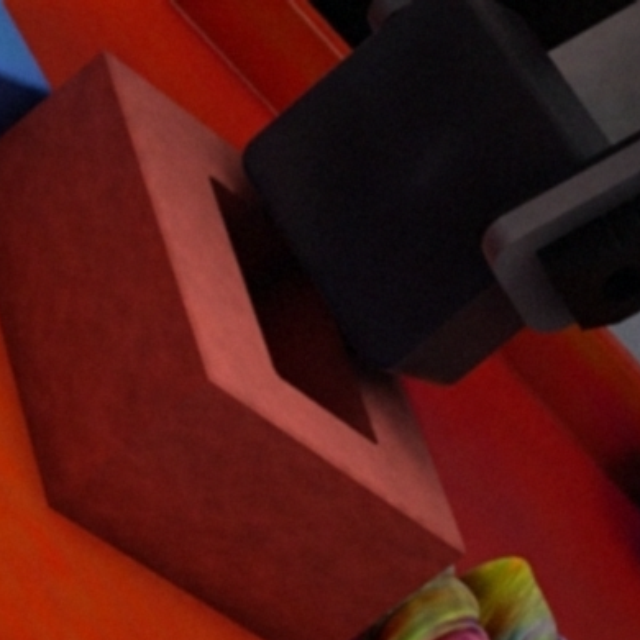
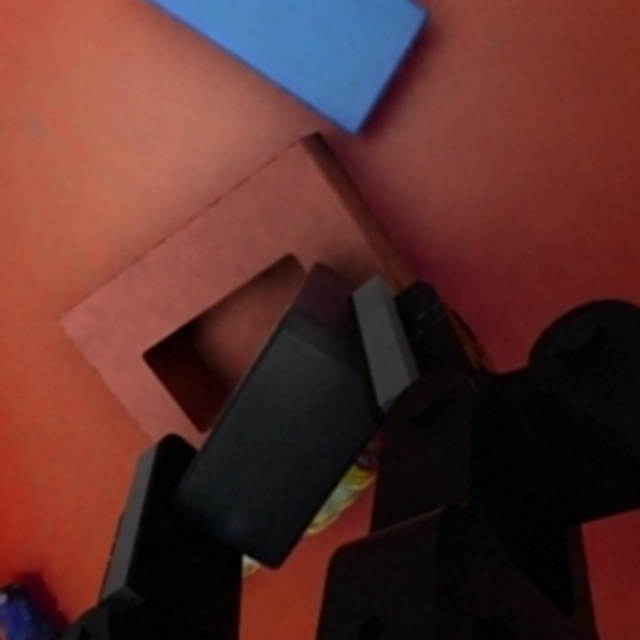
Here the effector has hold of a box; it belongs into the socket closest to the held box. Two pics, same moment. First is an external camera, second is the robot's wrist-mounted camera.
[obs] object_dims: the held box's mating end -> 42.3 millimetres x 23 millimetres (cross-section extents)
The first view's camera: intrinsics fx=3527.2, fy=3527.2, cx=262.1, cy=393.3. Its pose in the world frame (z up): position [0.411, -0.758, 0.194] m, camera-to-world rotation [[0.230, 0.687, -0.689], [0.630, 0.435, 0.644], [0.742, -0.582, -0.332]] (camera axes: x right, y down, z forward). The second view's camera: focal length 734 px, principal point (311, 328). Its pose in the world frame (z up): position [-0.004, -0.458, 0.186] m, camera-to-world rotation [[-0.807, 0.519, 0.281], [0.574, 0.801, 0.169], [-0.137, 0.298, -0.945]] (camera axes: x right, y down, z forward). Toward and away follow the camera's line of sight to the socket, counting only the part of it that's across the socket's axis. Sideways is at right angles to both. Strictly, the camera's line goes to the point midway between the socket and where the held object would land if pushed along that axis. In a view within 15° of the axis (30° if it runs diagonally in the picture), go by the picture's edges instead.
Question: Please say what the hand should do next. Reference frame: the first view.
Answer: Roll the box 24 deg clockwise, as seen from its rear end. Move the box 16 mm toward the viewer. Then push it straight in.

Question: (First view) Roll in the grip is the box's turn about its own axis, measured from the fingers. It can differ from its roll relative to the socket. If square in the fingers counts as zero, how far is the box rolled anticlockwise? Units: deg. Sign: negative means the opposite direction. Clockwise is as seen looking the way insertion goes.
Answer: 20

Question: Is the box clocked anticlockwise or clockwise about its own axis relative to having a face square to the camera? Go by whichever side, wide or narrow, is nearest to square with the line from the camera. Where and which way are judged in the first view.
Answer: Clockwise
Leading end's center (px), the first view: (336, 276)
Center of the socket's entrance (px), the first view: (292, 308)
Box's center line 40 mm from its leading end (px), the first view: (540, 104)
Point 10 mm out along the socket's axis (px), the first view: (344, 267)
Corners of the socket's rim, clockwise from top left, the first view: (206, 172), (308, 248), (381, 449), (275, 375)
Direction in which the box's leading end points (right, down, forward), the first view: [-0.73, 0.61, 0.33]
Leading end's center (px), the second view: (312, 365)
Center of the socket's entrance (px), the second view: (244, 348)
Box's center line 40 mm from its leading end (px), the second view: (281, 443)
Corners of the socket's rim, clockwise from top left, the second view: (139, 355), (291, 250), (355, 341), (202, 436)
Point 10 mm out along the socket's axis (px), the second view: (233, 363)
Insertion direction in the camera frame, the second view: [0.14, -0.30, 0.94]
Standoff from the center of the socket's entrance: 3 mm
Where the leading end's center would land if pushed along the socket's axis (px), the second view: (314, 360)
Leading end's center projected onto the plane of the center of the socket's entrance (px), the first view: (320, 289)
